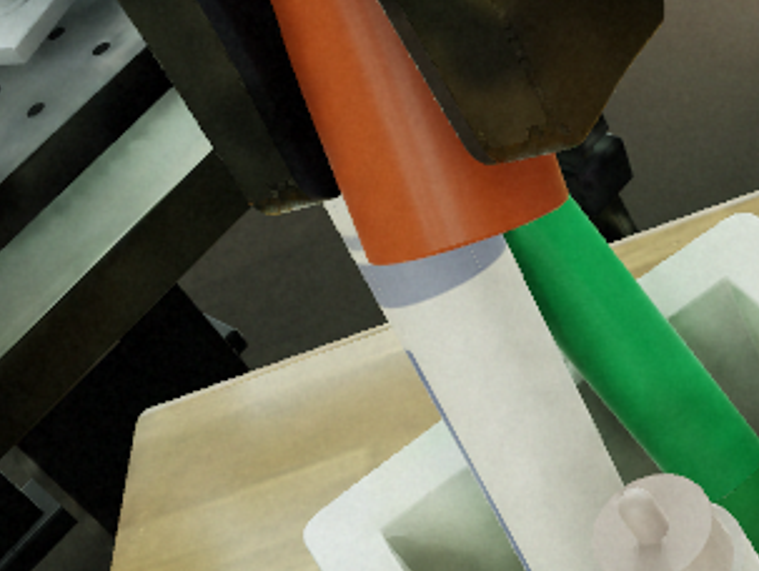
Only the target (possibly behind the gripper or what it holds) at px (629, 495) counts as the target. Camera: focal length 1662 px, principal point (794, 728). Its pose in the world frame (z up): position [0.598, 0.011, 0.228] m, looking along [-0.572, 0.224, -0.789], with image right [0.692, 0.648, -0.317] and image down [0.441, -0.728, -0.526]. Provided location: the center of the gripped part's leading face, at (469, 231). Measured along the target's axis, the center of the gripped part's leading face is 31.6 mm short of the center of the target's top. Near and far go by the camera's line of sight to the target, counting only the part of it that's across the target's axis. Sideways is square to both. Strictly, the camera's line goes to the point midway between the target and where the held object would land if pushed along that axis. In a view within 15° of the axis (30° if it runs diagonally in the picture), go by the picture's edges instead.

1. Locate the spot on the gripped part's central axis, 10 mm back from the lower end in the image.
(420, 95)
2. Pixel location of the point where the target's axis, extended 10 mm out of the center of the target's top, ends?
(583, 421)
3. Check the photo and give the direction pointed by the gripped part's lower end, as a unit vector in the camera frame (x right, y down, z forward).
[0.27, 0.86, 0.44]
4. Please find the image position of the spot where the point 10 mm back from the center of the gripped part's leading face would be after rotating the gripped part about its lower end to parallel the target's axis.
(403, 123)
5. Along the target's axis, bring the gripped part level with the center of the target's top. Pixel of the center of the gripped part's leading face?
(634, 496)
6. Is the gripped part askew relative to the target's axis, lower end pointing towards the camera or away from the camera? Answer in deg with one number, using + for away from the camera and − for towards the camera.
-26
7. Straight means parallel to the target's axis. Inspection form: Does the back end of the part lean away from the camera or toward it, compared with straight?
The back end leans 26° away from the camera.
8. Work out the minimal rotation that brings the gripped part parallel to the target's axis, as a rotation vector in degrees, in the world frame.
[21, 19, 0]
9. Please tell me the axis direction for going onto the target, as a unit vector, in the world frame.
[0.00, 0.00, -1.00]
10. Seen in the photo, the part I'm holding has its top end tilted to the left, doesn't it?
No
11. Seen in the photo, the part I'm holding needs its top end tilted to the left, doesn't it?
Yes
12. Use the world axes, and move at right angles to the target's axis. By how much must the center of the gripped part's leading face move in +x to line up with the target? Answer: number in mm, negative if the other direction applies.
-0.5
